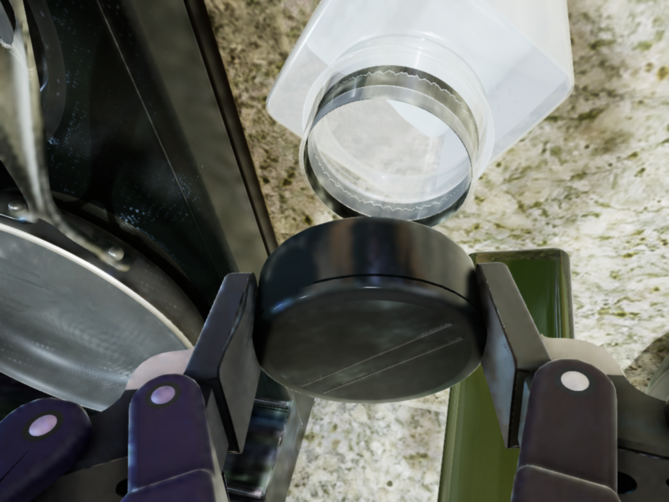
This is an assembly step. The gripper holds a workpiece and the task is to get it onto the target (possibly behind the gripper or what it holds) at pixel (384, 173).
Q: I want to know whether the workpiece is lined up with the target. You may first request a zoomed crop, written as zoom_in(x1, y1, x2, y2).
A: zoom_in(180, 0, 580, 400)
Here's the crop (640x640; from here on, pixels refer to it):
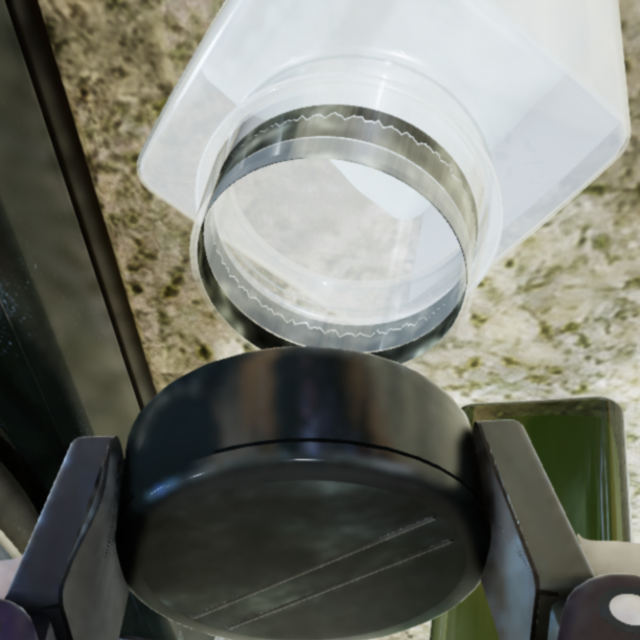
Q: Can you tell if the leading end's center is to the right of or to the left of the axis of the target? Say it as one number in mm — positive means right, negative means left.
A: 3.2
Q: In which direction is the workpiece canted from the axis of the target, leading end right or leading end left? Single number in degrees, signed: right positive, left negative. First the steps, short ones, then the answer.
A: Leading end at [298, 462]
10 mm back along its center line: [300, 515]
If it were straight, that would be at [285, 513]
The difference has a component of 14.7 px right
At about 6.61 px/mm, that's 14.7 / 6.61 = 2.2 mm
Its tail end leans asin(2.2 / 10) = 13° that way, so its leading end points left
Answer: -13
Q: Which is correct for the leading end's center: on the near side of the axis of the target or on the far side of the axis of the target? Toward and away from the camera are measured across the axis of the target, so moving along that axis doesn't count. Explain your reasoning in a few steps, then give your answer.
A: Leading end at [298, 462], target at [327, 277]
Gap along the axis ≈ 29.1 mm
Pushed straight on, it lands at [330, 337]
Its miss has a component of 57.2 px to the far side
Scale that way ≈ 4.22 px/mm
Offset = 57.2 / 4.22 = 13.6 mm
Answer: far side
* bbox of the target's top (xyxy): [189, 148, 476, 377]
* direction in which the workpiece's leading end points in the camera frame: [0.02, -0.77, 0.64]
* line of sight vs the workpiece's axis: 54°
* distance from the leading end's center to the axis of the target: 13.9 mm
